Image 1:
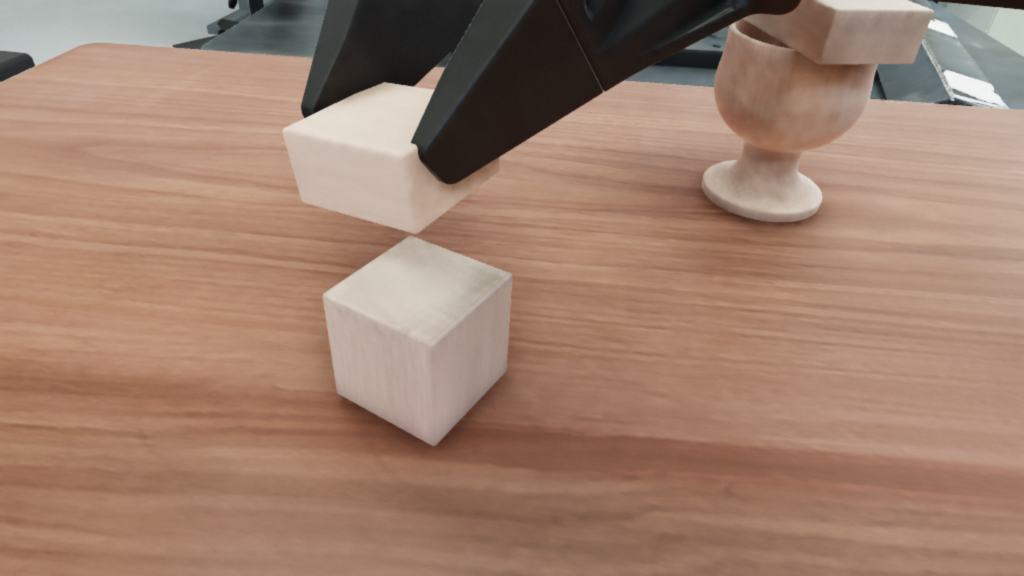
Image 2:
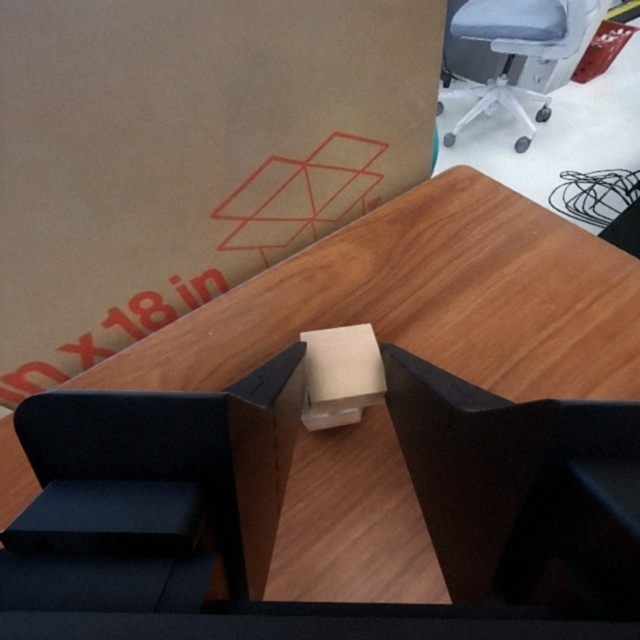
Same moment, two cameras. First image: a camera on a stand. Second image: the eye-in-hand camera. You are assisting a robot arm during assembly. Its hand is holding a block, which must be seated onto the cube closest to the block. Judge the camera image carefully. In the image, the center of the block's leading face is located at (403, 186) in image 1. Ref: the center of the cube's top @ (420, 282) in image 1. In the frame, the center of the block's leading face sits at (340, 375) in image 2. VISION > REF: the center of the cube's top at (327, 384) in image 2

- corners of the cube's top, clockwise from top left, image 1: (319, 292), (411, 232), (514, 273), (431, 345)
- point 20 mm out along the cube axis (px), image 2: (324, 370)
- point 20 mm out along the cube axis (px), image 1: (416, 198)
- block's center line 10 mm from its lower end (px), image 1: (395, 140)
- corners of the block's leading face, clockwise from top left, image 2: (300, 350), (365, 341), (383, 403), (310, 416)

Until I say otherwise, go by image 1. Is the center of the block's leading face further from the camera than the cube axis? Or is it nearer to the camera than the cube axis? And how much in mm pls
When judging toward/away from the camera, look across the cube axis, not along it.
6.2 mm further

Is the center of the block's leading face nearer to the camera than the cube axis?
no
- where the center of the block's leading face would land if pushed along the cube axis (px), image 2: (340, 389)

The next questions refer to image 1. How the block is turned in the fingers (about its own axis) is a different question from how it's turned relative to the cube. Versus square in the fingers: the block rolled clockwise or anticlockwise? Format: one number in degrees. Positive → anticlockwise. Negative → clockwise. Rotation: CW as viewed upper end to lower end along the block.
10
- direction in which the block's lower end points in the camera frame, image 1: [0.06, 0.81, 0.58]

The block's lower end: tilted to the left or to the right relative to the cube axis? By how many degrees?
6 degrees right

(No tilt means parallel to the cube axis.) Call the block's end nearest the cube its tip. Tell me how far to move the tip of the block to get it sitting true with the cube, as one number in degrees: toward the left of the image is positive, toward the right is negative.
6°
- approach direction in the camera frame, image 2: [0.07, 0.50, 0.86]
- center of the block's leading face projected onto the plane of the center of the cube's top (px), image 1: (408, 266)
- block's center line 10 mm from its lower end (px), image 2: (342, 365)
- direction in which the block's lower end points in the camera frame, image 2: [-0.02, 0.55, 0.83]
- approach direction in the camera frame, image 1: [-0.04, 0.81, 0.59]

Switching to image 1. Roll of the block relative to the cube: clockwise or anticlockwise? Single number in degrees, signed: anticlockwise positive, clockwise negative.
1

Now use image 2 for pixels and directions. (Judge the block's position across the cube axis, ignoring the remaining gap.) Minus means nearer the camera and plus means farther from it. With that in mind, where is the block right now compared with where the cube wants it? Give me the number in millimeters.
-2.7 mm

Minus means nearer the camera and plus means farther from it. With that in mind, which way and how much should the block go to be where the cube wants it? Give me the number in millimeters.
+2.7 mm
